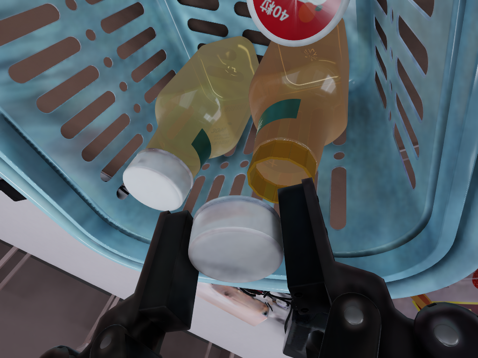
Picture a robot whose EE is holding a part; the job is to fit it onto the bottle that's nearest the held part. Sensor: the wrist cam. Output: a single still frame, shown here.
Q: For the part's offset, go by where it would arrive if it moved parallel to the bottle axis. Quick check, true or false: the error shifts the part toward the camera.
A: False
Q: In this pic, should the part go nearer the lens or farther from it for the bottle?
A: Nearer
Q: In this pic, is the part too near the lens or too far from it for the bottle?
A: Too far
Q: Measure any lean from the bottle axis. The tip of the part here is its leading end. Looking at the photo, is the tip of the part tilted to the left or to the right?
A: To the left.
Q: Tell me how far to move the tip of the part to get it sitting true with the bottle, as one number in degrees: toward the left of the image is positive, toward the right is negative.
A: -13°
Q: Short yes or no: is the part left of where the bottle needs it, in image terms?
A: Yes
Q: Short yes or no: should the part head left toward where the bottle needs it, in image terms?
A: No
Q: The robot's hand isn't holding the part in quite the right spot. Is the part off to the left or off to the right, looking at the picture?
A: It's off to the left.
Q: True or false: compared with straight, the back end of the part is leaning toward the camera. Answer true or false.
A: true
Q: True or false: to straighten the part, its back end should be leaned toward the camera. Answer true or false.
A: false
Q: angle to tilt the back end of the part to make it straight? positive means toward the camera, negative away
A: -8°
